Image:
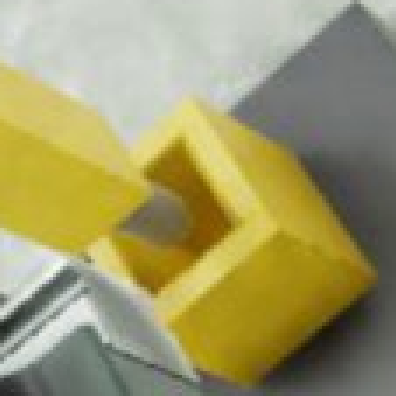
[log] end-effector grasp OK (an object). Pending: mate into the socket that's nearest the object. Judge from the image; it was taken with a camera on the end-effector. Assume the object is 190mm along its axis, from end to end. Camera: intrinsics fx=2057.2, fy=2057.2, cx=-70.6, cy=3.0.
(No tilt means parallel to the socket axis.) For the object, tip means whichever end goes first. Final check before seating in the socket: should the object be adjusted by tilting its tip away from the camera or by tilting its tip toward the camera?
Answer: It should be adjusted by tilting its tip 2° toward the camera.
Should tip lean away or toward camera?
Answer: toward
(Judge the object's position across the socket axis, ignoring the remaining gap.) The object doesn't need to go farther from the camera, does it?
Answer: Yes, it does.
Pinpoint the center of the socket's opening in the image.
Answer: [165, 218]
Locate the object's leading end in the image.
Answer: [173, 225]
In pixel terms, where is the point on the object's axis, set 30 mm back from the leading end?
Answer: [58, 172]
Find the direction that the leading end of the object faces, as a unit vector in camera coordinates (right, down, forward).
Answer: [0.58, 0.31, 0.75]
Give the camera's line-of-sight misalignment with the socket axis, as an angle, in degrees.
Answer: 35°
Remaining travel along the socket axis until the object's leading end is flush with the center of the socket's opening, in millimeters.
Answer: 1.2 mm
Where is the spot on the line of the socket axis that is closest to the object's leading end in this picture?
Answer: [160, 216]
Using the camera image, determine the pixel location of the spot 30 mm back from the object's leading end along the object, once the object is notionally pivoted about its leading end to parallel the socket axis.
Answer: [51, 167]
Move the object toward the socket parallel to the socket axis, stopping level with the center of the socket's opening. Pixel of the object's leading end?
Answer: [178, 227]
